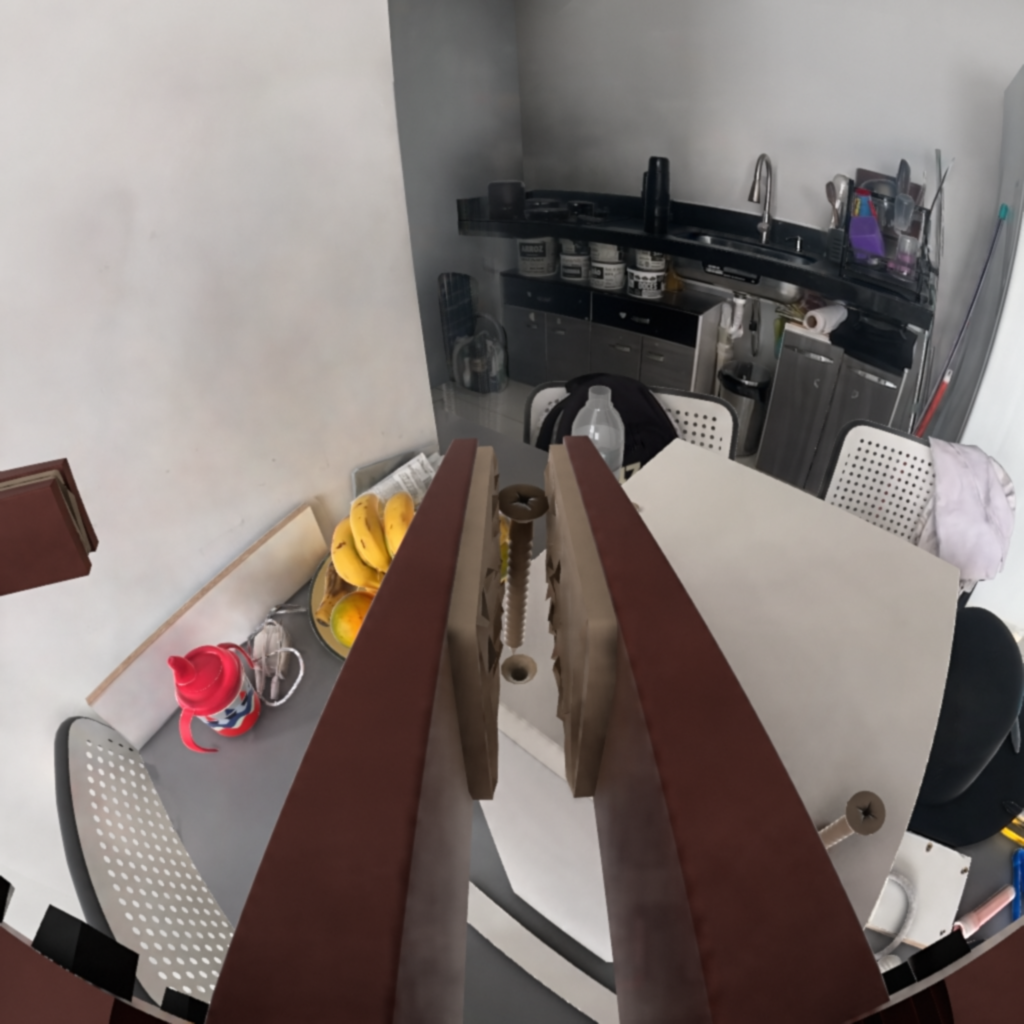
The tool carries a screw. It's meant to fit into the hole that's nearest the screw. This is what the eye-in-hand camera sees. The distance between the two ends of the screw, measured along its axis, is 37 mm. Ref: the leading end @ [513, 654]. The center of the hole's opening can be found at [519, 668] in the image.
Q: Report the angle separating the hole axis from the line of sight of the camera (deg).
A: 33°
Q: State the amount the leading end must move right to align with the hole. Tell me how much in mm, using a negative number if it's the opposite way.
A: 0.9
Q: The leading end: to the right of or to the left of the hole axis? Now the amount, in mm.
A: Left, 0.9 mm
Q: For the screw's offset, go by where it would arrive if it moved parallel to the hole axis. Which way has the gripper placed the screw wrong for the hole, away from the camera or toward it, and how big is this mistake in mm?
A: Toward the camera, 5.1 mm.
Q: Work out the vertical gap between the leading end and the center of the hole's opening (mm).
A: 13.0 mm
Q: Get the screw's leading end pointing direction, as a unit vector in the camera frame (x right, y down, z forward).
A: [-0.04, 0.77, 0.64]
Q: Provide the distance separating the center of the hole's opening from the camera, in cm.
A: 10.8 cm
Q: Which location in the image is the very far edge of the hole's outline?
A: [517, 656]
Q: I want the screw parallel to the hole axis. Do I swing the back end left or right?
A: Left
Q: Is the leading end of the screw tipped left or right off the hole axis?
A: Left
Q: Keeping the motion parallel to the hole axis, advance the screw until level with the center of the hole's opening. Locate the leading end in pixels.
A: [516, 689]
